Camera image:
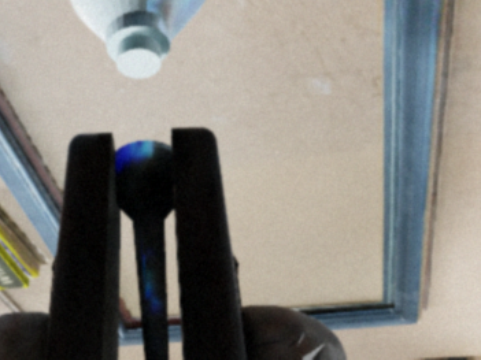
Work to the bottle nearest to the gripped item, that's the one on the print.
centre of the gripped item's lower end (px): (145,167)
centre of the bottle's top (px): (138,64)
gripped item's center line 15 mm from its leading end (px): (151,250)
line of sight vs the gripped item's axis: 51°
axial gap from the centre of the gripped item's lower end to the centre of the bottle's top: 25.7 mm
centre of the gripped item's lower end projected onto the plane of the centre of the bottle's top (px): (143,50)
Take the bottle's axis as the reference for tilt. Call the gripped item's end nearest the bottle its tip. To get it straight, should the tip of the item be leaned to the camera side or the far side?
Lean it 6° to the camera side.
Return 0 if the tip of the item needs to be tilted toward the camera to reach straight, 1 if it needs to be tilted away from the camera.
0
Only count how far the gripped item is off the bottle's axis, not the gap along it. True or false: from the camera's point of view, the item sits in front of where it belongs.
True
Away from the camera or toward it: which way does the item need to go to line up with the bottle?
away
